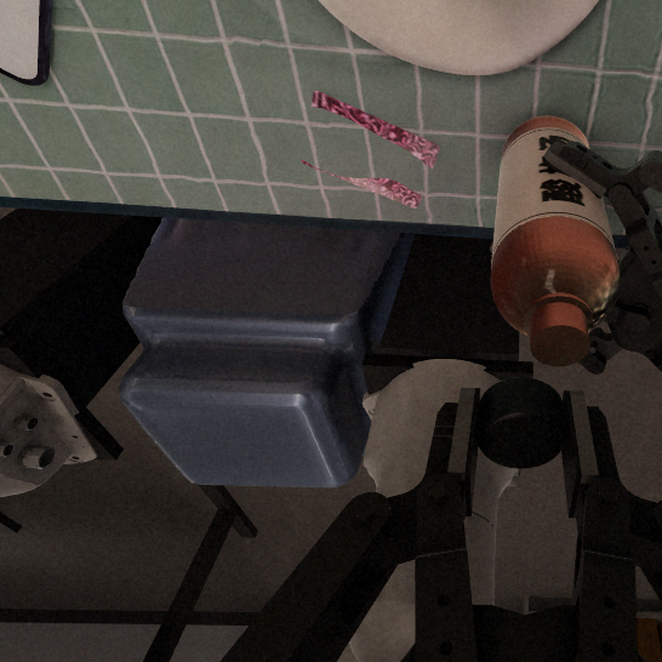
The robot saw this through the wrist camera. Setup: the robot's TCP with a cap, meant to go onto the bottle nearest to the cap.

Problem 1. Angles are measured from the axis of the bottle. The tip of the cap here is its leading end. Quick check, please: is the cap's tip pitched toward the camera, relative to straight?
No
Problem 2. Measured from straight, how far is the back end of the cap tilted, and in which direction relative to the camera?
7°, toward the camera
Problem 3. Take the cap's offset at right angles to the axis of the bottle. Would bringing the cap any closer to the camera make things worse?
Yes
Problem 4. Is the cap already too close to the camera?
Yes
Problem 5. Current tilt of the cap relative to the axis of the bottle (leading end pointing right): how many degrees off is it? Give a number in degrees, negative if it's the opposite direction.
0
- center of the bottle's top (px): (560, 346)
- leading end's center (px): (521, 407)
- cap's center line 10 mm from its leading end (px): (521, 428)
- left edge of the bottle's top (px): (529, 347)
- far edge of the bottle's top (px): (559, 366)
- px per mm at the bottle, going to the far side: 1.6
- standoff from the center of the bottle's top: 31.3 mm
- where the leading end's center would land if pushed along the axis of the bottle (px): (521, 345)
